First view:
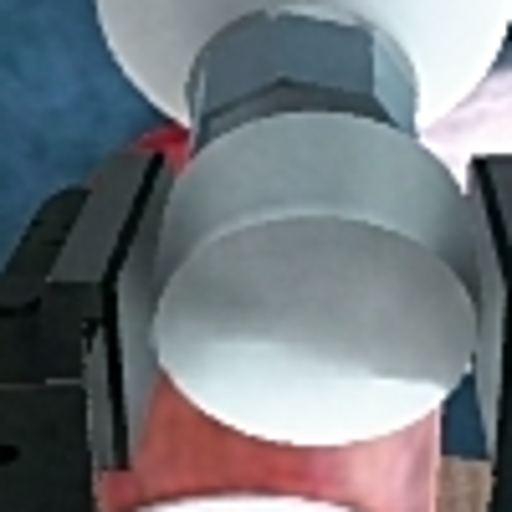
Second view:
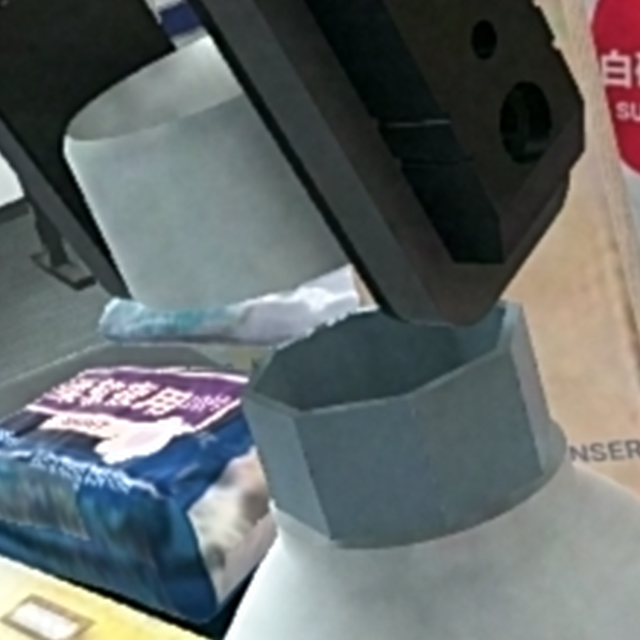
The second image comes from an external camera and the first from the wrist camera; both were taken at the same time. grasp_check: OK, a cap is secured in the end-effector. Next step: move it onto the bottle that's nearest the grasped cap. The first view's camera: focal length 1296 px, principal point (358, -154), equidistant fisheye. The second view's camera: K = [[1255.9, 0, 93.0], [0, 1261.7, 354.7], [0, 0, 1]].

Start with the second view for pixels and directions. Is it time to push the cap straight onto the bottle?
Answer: Not yet. Swing the cap's rear end 4° to the right and 5° further from the camera, pivoting on its leading end. Shift the cap 4.4 mm to the right and 1.2 mm further from the camera. Then push it straight on.
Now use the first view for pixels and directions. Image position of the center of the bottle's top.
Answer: (301, 169)
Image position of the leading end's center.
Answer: (317, 238)
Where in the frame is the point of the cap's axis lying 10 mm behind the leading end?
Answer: (316, 294)
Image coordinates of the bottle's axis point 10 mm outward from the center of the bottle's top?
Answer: (300, 224)
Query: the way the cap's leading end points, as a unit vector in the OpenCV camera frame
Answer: [-0.02, -0.38, 0.93]
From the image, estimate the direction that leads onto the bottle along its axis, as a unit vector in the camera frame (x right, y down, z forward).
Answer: [-0.03, -0.48, 0.88]
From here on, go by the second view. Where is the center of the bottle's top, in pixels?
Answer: (377, 349)
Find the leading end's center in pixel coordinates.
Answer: (292, 219)
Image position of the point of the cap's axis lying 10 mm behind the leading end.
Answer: (256, 128)
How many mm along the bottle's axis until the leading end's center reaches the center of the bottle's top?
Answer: 16.4 mm
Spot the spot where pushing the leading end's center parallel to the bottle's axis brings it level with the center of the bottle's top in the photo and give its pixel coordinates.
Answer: (337, 365)
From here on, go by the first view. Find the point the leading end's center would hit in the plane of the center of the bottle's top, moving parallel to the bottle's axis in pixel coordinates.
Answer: (317, 145)
